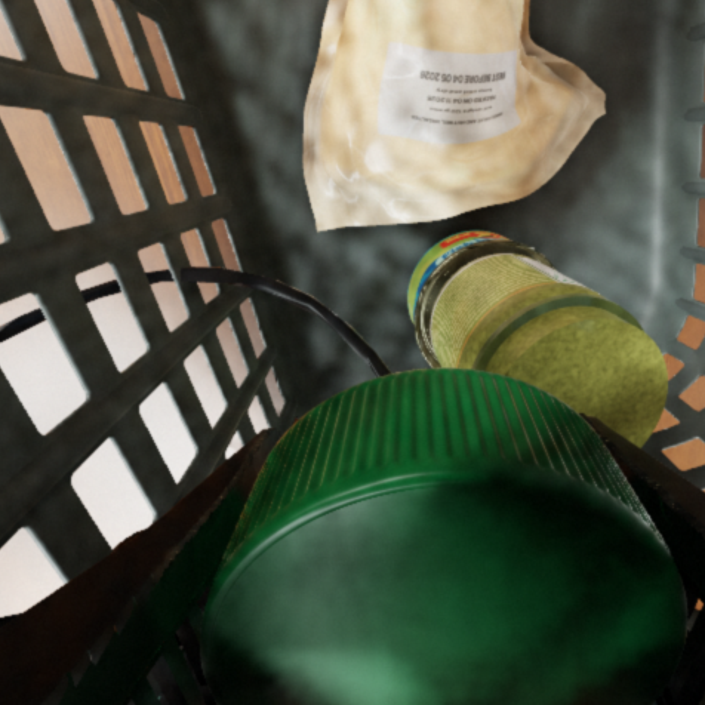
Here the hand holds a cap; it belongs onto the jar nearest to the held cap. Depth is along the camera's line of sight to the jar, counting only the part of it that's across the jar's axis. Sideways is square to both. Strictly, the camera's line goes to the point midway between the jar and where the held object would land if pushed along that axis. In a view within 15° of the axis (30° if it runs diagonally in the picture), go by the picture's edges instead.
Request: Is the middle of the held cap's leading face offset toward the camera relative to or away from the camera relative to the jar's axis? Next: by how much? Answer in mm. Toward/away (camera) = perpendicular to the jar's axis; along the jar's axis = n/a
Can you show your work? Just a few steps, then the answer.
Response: Leading end at (438, 525), jar at (582, 410)
Gap along the axis ≈ 36.5 mm
Pushed straight on, it lands at (409, 405)
Its miss has a component of 93.7 px toward the camera
Scale that way ≈ 2.84 px/mm
Offset = 93.7 / 2.84 = 33.0 mm
=> Toward, 33.0 mm
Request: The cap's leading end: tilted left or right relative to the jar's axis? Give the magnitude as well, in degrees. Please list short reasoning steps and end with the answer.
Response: Leading end at (438, 525)
20 mm back along its center line: (448, 664)
If it were straight, that would be at (470, 659)
The difference has a component of 20.5 px left
At about 7.54 px/mm, that's 20.5 / 7.54 = 2.7 mm
Its tail end leans asin(2.7 / 20) = 8° that way, so its leading end points right
=> Right, 8°
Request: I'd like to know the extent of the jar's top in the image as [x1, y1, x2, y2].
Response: [489, 319, 670, 489]
